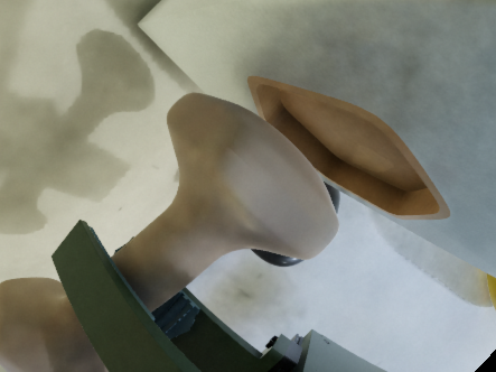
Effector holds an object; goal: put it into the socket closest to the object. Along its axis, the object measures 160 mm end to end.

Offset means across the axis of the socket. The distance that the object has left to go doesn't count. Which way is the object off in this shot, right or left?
It's off to the left.
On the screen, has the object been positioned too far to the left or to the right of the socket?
It has been positioned too far to the left.
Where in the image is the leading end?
x=280, y=146
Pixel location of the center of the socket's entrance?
x=339, y=160
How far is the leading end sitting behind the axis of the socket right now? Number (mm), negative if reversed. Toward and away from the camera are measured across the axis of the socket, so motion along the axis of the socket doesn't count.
1.7
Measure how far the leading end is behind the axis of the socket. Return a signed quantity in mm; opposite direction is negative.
1.7
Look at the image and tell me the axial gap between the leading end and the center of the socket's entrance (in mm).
8.3
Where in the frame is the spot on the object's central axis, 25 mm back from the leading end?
x=233, y=196
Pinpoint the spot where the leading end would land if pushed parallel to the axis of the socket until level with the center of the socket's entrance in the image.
x=294, y=129
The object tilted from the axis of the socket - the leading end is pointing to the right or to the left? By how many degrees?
5.0° right
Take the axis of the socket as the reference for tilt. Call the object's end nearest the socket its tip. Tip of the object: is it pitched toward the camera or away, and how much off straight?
Away, 2.6°
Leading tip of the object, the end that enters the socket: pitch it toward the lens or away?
Toward the lens
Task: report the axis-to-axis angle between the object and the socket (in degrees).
5.6
